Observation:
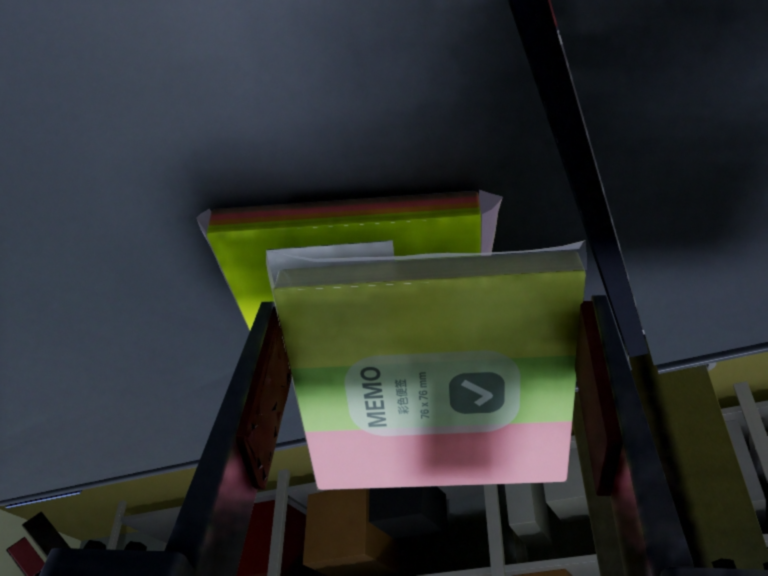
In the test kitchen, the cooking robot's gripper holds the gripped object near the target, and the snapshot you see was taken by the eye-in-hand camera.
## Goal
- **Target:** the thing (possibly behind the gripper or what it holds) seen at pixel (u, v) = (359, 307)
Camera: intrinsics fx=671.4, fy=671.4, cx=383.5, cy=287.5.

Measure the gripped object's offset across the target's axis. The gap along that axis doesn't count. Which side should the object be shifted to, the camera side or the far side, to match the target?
The far side, 5.3 mm.
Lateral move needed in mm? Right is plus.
-21.6 mm
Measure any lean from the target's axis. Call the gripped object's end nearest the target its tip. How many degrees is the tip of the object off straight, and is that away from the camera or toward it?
17.6°, away from the camera
